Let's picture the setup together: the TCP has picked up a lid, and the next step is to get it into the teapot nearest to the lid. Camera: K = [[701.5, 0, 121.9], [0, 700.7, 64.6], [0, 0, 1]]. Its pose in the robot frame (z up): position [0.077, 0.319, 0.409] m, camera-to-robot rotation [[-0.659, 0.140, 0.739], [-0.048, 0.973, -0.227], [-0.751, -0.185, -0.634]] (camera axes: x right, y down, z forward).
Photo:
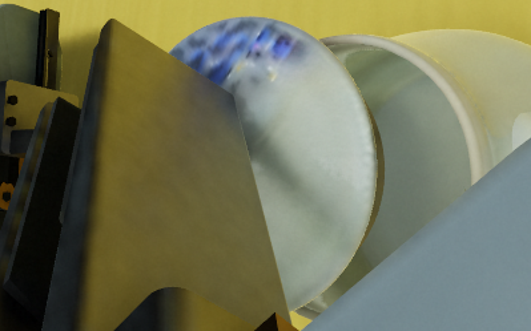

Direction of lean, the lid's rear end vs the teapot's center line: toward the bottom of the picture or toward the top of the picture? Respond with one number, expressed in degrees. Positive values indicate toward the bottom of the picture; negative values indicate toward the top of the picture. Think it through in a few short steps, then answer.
Leading end at [273, 166]
10 mm back along its center line: [248, 164]
If it were straight, that would be at [245, 161]
The difference has a component of 1.6 px toward the bottom of the picture
At about 4.63 px/mm, that's 1.6 / 4.63 = 0.3 mm
Its rear end leans asin(0.3 / 10) = 2° that way, so its leading end points toward the top of the picture
Answer: 2
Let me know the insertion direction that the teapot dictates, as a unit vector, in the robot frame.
[0.00, 0.00, -1.00]
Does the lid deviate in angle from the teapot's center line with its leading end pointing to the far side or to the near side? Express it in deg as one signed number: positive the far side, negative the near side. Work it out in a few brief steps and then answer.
Leading end at [273, 166]
10 mm back along its center line: [248, 164]
If it were straight, that would be at [245, 161]
The difference has a component of 3.1 px to the near side
At about 3.63 px/mm, that's 3.1 / 3.63 = 0.9 mm
Its rear end leans asin(0.9 / 10) = 5° that way, so its leading end points to the far side
Answer: 5
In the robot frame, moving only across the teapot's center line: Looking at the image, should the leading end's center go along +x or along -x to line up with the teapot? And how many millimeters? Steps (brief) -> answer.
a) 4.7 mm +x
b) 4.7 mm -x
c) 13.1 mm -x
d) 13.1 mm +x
Move toward the bottom of the picture ≈ -0.1 mm, along [0.16, 0.99, 0.00]
Move to the far side ≈ -13.2 mm, along [0.99, -0.16, 0.00]
x: -0.1 × 0.16 + -13.2 × 0.99 = -13.1 mm
Answer: c
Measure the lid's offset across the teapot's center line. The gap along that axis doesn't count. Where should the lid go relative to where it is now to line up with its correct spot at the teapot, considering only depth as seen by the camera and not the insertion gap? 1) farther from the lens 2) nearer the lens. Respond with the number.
2
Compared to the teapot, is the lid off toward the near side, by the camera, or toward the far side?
Toward the far side, 13.2 mm.
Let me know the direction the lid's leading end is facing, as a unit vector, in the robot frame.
[0.08, -0.05, -1.00]
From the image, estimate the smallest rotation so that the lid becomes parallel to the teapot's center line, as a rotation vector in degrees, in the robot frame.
[3, 4, 0]
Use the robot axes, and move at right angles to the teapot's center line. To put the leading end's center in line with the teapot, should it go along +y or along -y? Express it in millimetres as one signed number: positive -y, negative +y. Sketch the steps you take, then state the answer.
Move toward the bottom of the picture ≈ -0.1 mm, along [0.16, 0.99, 0.00]
Move to the far side ≈ -13.2 mm, along [0.99, -0.16, 0.00]
y: -0.1 × 0.99 + -13.2 × -0.16 = 2.0 mm
Answer: -2.0
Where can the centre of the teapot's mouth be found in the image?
[331, 174]
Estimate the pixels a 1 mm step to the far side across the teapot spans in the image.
4.1
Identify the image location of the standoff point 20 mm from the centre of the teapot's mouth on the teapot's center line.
[274, 165]
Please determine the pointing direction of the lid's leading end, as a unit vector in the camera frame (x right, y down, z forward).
[0.70, 0.15, 0.70]
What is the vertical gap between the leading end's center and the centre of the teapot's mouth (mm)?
2.8
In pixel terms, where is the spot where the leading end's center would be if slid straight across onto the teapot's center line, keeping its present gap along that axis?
[323, 173]
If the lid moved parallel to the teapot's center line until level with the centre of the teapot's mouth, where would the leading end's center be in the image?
[281, 167]
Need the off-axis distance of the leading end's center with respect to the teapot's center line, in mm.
13.2
